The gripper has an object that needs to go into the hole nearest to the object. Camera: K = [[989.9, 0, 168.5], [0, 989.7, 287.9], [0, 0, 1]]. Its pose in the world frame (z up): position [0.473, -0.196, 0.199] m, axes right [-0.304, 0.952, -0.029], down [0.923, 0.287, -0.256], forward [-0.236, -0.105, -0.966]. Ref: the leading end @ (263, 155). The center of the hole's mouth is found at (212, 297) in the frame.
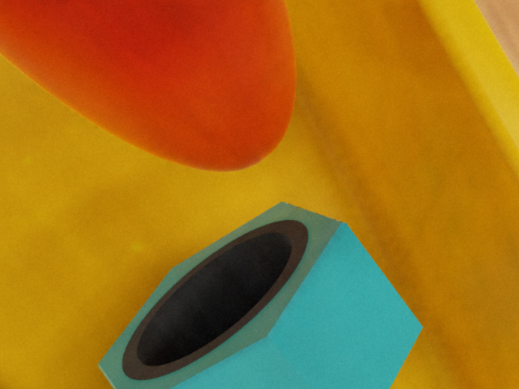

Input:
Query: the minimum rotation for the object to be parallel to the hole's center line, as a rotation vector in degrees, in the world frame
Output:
[3, -2, 0]
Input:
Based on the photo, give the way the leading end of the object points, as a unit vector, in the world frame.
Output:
[0.39, 0.72, -0.57]
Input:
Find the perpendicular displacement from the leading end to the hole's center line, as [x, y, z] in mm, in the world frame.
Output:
[23.0, -11.3, 1.4]
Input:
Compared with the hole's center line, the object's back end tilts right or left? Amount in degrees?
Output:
1° right
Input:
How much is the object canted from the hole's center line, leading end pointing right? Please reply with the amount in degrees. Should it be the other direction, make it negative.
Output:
-1
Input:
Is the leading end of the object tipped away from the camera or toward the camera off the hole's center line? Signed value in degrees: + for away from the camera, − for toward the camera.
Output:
3
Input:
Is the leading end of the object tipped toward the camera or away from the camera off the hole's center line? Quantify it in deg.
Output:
3° away
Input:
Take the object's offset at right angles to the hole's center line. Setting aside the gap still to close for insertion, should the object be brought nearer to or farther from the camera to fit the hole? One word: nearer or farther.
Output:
nearer
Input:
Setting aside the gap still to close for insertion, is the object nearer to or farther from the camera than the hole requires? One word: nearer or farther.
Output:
farther
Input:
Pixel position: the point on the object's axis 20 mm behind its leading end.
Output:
(203, 73)
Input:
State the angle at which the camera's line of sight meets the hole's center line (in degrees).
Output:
68
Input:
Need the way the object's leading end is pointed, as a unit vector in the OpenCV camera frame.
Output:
[0.59, 0.71, 0.39]
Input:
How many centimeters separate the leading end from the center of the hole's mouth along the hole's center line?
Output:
1.32 cm
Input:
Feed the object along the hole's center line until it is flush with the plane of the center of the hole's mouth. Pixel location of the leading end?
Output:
(301, 207)
